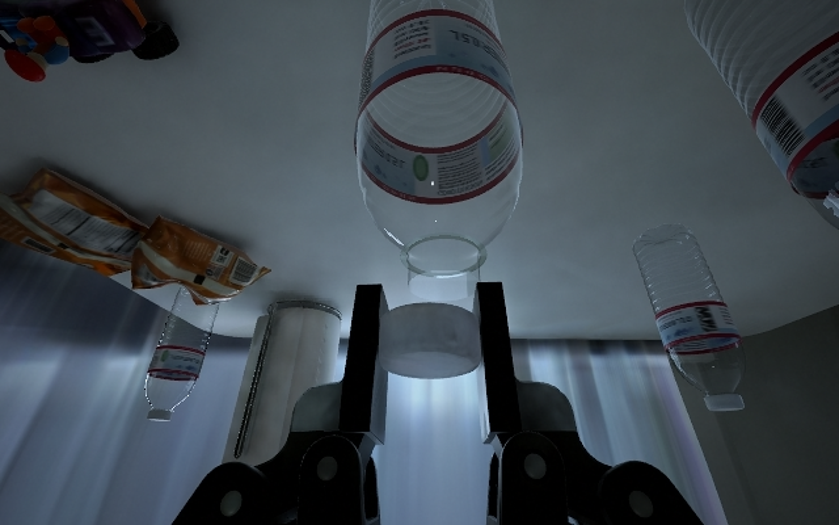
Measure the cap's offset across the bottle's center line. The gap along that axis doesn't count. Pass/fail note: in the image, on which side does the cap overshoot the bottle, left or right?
Left
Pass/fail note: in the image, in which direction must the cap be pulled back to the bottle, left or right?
Right
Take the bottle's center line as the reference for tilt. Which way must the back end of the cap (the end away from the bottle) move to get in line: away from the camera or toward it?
Away from the camera
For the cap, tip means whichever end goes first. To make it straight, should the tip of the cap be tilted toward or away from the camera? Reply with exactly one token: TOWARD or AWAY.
TOWARD
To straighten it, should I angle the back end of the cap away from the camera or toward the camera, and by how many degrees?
Away from the camera, 4 degrees
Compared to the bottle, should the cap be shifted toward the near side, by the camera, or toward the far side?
Toward the far side, 4.5 mm.
